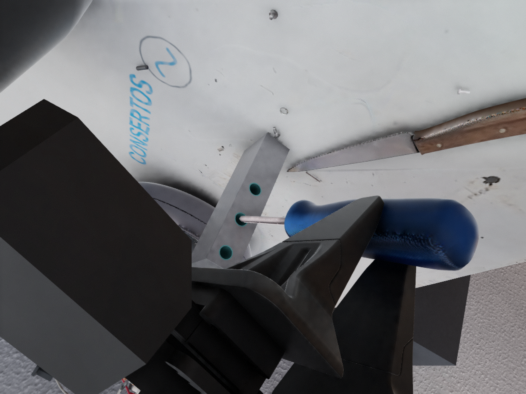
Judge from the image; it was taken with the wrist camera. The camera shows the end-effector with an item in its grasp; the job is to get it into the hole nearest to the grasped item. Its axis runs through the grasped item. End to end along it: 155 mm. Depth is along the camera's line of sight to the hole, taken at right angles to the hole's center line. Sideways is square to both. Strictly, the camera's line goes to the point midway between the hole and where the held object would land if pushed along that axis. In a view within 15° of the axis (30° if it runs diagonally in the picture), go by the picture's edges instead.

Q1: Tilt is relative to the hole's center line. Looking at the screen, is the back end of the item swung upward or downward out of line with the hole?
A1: downward
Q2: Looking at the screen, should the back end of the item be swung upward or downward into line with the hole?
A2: upward
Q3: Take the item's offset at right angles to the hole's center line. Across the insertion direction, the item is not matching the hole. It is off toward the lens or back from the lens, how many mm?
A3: Toward the lens, 2.1 mm.
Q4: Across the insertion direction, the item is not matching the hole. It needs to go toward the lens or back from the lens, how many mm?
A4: Back from the lens, 2.1 mm.
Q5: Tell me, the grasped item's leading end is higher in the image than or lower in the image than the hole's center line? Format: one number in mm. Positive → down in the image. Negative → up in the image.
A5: -0.9
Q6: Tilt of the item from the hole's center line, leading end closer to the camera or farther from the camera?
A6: farther
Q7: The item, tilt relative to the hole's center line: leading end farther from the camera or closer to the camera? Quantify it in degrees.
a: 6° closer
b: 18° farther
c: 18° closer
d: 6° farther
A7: d
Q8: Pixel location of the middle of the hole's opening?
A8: [241, 219]
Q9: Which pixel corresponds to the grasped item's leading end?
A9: [239, 218]
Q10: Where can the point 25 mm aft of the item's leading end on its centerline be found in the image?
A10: [258, 220]
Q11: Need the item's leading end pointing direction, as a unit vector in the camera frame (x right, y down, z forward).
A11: [-0.50, 0.02, 0.86]
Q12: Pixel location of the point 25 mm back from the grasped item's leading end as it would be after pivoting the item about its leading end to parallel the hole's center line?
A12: [257, 209]
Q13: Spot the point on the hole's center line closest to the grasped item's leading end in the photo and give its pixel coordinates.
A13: [242, 218]
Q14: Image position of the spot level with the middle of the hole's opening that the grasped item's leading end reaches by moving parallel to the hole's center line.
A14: [238, 219]
